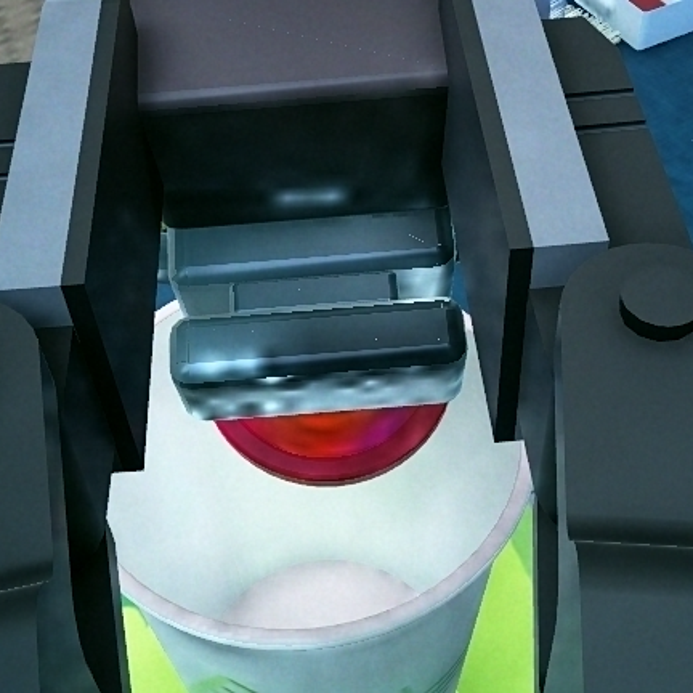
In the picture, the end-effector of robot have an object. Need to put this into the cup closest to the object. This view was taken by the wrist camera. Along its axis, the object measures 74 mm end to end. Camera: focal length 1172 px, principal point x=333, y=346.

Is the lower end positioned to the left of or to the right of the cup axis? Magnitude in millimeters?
6 mm right
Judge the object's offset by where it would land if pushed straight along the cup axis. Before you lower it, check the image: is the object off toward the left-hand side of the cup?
No
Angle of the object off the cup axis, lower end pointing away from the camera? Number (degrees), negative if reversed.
19
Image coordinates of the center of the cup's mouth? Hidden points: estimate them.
x=299, y=430
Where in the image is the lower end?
x=328, y=369
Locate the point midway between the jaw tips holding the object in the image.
x=294, y=110
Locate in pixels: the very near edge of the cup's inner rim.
x=322, y=627
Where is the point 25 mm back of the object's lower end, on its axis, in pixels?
x=319, y=298
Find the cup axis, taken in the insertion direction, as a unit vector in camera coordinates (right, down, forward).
[0.07, 0.66, 0.74]
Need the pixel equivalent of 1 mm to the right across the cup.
6.4
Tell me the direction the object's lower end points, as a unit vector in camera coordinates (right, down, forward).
[0.04, 0.38, 0.92]
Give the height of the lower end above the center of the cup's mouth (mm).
13
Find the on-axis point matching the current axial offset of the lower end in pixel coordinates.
x=290, y=374
